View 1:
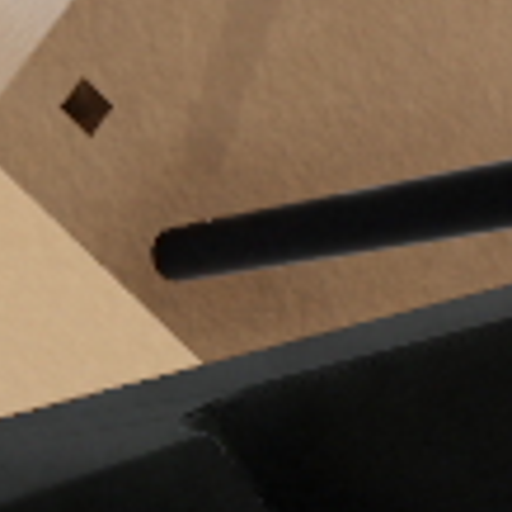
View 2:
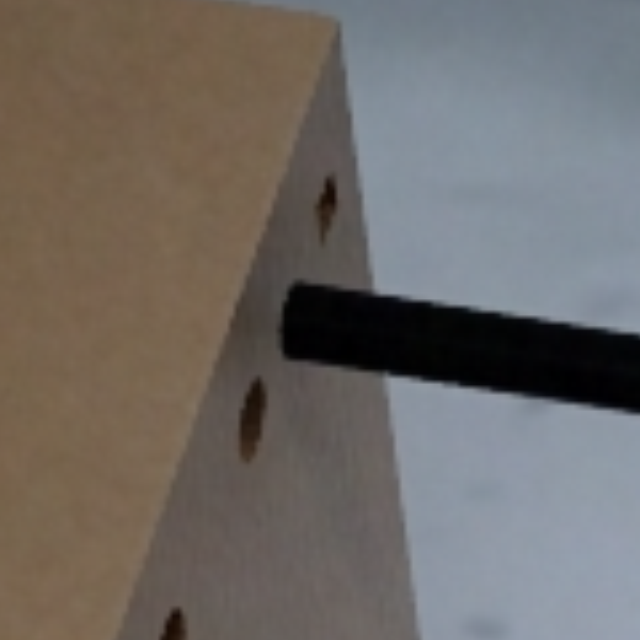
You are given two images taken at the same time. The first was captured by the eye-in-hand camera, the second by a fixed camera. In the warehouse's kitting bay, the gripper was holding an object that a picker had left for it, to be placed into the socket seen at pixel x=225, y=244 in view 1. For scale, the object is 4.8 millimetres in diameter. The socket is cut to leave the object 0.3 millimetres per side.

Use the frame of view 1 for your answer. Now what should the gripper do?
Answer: Tilt the object's back end 3 degrees up in the image, pivoting on its leading end. Shift the object 6.8 mm farther from the camera. Then push it straight in.
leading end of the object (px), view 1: (175, 255)
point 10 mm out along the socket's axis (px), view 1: (289, 225)
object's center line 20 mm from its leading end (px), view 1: (306, 231)
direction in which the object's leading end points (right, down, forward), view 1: [-0.47, 0.08, 0.88]
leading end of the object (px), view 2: (293, 320)
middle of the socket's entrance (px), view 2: (251, 421)
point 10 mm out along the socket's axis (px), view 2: (405, 447)
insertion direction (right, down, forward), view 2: [-0.98, -0.18, 0.11]
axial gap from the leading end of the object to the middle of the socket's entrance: 2.1 mm
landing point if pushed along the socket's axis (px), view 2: (259, 314)
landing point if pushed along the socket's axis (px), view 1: (162, 258)

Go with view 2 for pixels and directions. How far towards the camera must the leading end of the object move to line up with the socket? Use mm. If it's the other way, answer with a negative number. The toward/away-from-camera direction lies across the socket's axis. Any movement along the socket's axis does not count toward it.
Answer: -1.9

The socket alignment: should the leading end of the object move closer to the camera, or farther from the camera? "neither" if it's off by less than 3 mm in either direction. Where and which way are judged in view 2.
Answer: neither
